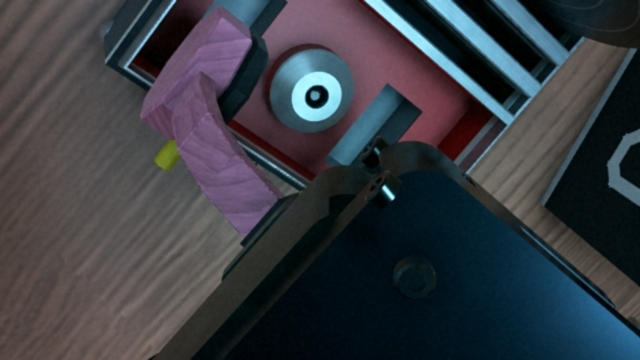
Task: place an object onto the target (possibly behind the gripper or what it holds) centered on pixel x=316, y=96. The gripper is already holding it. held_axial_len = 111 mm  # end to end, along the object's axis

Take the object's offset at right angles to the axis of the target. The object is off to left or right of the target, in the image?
Left
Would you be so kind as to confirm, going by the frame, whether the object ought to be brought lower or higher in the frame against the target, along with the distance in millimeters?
Higher, 2 mm
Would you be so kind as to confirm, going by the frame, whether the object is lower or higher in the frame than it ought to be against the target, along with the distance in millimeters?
Lower, 2 mm
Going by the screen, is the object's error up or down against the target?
The error is down on the screen.
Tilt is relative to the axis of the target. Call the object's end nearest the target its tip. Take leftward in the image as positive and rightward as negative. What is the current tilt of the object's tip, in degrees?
-8°
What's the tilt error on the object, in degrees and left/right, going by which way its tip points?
8° right
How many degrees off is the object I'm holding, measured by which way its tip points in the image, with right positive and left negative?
8°
